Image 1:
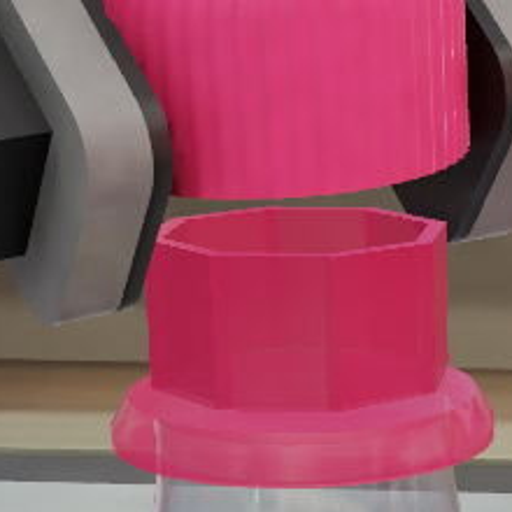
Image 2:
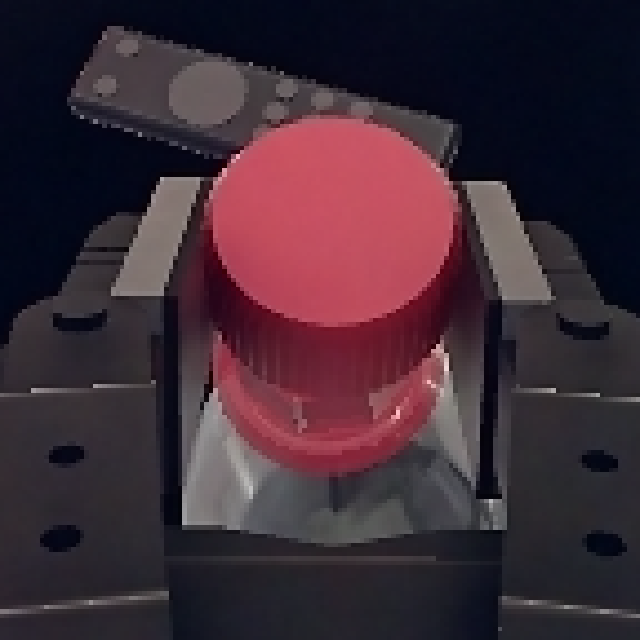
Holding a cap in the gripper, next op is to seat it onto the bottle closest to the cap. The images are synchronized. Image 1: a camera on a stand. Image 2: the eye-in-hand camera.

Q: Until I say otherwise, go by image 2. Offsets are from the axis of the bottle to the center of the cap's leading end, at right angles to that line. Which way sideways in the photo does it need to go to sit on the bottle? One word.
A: left

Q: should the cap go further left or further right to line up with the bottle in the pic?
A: further left

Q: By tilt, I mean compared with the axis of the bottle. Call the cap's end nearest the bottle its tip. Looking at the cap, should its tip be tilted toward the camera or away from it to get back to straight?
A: away

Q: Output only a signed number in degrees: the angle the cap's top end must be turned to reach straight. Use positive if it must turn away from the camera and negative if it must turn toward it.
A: -3

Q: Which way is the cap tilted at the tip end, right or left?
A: Left
